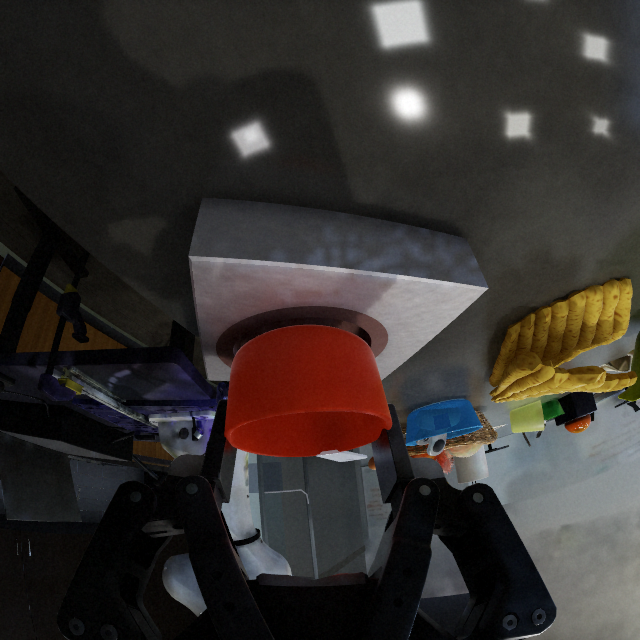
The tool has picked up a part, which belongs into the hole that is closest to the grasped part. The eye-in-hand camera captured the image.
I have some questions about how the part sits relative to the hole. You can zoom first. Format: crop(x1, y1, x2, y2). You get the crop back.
crop(150, 240, 400, 490)
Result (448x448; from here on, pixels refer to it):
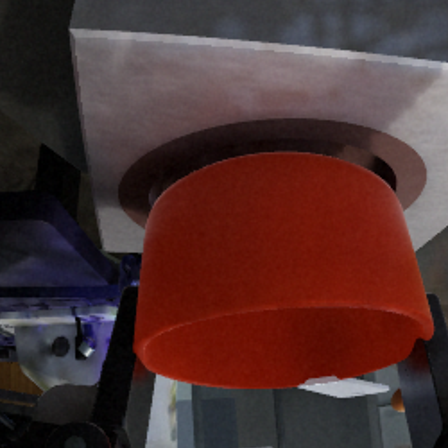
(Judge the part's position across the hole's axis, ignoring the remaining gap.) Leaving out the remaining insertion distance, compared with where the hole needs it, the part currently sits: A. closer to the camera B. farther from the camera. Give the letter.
A
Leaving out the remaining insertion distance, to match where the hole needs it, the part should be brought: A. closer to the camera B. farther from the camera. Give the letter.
B
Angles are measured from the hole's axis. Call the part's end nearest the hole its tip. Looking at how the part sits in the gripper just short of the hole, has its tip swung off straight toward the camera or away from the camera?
Its tip has swung 8° away from the camera.
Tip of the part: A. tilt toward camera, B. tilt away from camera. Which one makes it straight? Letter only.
A
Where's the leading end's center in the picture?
(273,218)
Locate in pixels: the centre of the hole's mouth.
(273,201)
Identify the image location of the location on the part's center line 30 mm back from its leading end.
(283,341)
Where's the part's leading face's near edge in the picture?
(268,146)
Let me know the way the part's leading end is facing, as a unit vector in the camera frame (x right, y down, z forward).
[-0.10, -0.79, 0.60]
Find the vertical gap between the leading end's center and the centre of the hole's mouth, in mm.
7.8 mm
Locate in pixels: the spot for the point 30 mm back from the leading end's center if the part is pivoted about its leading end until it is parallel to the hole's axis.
(284,345)
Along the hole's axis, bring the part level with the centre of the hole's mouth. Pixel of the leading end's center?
(271,188)
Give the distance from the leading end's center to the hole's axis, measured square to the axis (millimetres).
7.8 mm
